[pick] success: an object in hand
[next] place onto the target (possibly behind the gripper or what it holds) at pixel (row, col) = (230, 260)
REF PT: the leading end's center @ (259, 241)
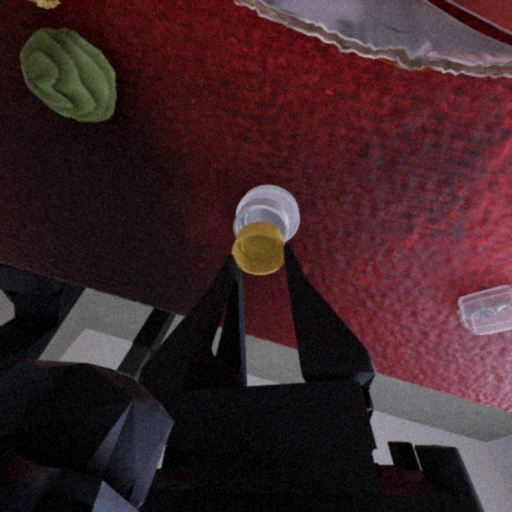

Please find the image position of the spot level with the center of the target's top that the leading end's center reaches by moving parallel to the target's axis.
(260, 237)
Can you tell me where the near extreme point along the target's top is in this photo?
(266, 205)
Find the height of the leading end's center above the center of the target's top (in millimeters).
4.8 mm
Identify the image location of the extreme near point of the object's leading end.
(265, 221)
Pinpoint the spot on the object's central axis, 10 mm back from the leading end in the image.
(259, 251)
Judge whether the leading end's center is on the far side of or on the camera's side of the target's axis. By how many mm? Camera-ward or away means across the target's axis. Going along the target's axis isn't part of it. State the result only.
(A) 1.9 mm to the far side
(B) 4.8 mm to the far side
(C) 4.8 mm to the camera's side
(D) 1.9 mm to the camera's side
B
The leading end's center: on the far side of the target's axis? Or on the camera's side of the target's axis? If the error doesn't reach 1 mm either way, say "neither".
Far side
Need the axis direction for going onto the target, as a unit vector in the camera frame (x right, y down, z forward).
[0.15, -0.61, 0.77]
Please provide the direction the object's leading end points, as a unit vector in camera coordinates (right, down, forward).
[0.05, -0.64, 0.77]
